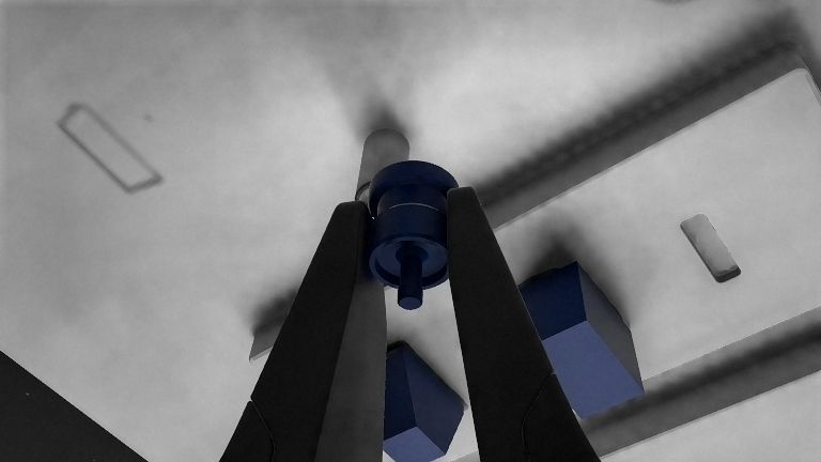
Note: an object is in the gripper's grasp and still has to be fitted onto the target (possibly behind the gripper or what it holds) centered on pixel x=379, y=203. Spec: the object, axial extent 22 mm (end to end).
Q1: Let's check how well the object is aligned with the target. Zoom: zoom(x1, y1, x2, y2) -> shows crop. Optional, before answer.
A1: zoom(270, 110, 510, 350)
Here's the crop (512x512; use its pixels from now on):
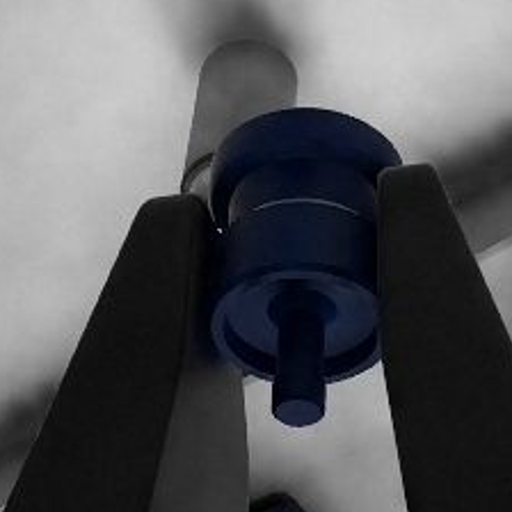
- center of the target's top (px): (234, 198)
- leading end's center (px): (307, 173)
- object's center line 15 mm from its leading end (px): (301, 329)
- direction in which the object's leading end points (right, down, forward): [0.03, -0.74, 0.67]
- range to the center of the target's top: 14.5 cm
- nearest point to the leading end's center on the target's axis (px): (232, 213)
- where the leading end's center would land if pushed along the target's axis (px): (308, 159)
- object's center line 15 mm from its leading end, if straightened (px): (298, 298)
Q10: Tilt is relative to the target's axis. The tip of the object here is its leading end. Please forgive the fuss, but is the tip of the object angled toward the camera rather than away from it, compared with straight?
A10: Yes
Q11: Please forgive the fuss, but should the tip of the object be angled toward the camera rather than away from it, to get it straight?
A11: No
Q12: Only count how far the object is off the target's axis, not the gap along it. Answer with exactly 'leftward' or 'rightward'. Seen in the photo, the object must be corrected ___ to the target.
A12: leftward
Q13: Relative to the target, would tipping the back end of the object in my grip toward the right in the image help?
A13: No
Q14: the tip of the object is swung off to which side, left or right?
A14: left
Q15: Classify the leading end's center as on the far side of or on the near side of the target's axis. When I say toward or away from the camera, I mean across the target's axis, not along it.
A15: near side
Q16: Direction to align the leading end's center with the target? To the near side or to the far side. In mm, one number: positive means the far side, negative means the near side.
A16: 4
